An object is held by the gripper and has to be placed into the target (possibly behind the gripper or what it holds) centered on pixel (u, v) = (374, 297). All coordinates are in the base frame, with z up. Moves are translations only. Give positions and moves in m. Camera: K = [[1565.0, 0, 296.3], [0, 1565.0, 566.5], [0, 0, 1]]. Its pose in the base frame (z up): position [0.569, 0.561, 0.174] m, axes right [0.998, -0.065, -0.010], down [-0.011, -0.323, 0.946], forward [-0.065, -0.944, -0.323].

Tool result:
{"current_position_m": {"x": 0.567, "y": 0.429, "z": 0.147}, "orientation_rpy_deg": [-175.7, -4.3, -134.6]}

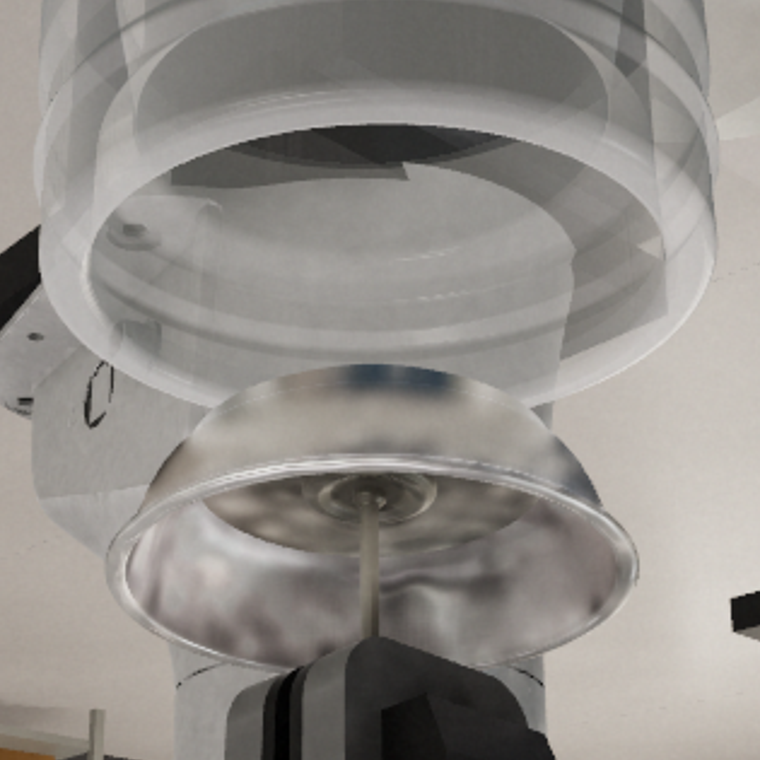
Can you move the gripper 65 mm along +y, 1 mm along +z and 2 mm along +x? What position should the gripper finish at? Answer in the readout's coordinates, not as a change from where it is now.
{"x": 0.569, "y": 0.494, "z": 0.148}

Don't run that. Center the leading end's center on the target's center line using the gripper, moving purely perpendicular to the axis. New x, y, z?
{"x": 0.568, "y": 0.434, "z": 0.147}
